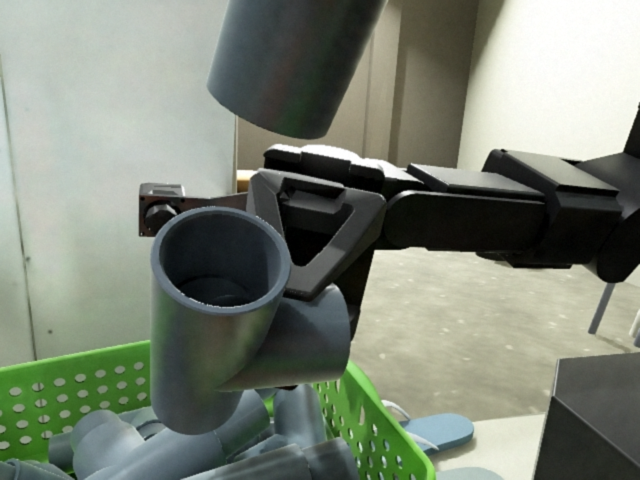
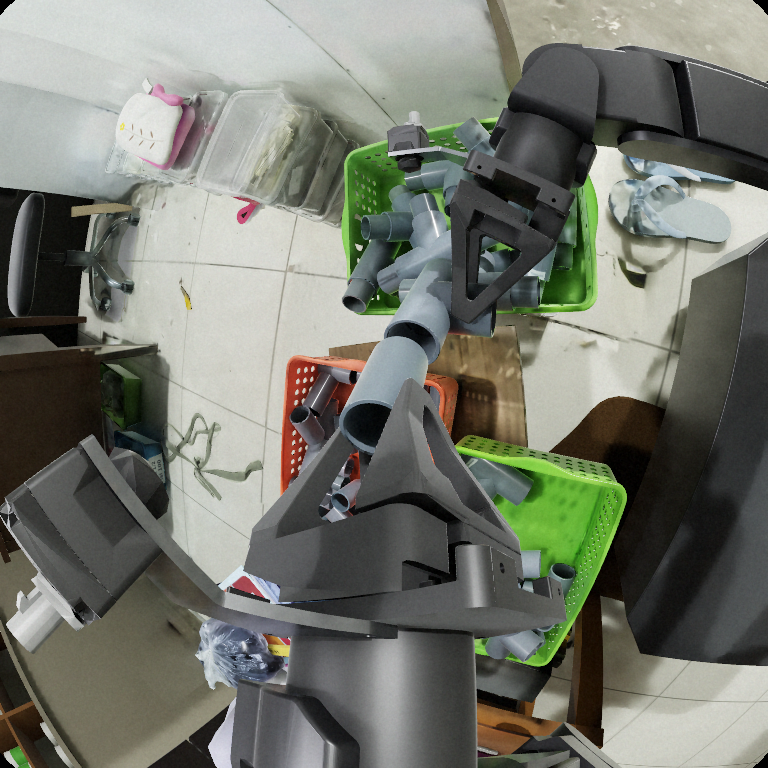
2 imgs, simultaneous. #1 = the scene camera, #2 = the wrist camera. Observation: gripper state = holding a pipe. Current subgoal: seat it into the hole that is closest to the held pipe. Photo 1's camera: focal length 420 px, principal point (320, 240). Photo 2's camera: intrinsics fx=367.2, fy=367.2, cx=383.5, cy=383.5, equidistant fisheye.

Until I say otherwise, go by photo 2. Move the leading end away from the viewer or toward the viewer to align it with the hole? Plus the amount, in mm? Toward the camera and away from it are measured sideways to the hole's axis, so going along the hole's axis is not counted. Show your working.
Photo 2: leading end at (399, 362), hole at (411, 344)
Photo 1: leading end at (269, 106), hole at (224, 254)
Let g be the gap along the axis, d the offset away from photo 2's camera, and s the offset to the right in photo 2
s ≈ -1.4 mm
In photo 2 it looks 11.3 mm out along the axis: 0.66 g + 0.75 d = 11.3
In photo 1 it looks 37.1 mm out along the axis: 0.63 g - 0.75 d - 0.2 s = 37.1
Solving: g = 37.3 mm, d = -17.8 mm
So: 17.8 mm away
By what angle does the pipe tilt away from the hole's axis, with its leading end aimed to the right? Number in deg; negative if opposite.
-4
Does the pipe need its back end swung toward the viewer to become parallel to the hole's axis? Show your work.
If it were straight, the pipe would be seen about 45° from end-on
It's seen about 31° from end-on
Its back end leans 45 - 31 = 14° toward the viewer, so its leading end points away from the viewer
So: no
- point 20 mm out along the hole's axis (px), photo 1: (235, 203)
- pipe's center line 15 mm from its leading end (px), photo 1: (291, 44)
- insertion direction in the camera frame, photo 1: [-0.29, 0.65, 0.71]
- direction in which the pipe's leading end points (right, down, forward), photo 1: [-0.40, 0.76, 0.52]
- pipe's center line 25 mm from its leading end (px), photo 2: (390, 387)
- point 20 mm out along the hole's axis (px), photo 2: (401, 364)
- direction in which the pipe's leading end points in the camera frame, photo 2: [0.21, -0.54, 0.82]
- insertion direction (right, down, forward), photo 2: [0.35, -0.67, 0.66]
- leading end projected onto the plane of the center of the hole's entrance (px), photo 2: (419, 323)
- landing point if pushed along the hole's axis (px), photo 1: (244, 213)
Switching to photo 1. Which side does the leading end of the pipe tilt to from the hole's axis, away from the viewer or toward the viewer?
toward
